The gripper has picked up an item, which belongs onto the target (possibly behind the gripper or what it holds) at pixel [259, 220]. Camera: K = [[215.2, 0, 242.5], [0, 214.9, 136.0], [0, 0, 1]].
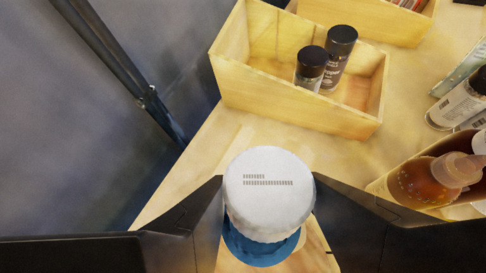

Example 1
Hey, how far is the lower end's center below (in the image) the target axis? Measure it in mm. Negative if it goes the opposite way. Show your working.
Lower end at (264, 200), target at (259, 220)
Gap along the axis ≈ 4.6 mm
Pushed straight on, it lands at (265, 201)
Its miss has a component of 18.6 px up in the image
Scale that way ≈ 1.99 px/mm
Offset = 18.6 / 1.99 = 9.3 mm
Answer: -9.3
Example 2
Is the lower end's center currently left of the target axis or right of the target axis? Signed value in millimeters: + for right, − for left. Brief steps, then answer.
Lower end at (264, 200), target at (259, 220)
Gap along the axis ≈ 4.6 mm
Pushed straight on, it lands at (265, 201)
Its miss has a component of 6.0 px right
Scale that way ≈ 1.9 px/mm
Offset = 6.0 / 1.9 = 3.2 mm
Answer: 3.2
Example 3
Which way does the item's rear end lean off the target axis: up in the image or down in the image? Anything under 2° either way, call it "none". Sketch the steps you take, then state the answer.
Lower end at (264, 200)
20 mm back along its center line: (268, 184)
If it were straight, that would be at (264, 192)
The difference has a component of 8.1 px up in the image
At about 2.29 px/mm, that's 8.1 / 2.29 = 3.5 mm
Its rear end leans asin(3.5 / 20) = 10° that way, so its lower end points down in the image
Answer: up
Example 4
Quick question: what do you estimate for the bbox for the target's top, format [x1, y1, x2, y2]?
[226, 186, 293, 258]
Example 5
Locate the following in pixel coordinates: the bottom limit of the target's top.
(261, 259)
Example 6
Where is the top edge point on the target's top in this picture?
(258, 186)
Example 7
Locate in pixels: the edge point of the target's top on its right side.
(294, 220)
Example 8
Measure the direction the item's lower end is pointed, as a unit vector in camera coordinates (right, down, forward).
[0.00, 0.60, 0.80]
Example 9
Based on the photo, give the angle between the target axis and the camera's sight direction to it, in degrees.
5
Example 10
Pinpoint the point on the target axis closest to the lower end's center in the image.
(259, 219)
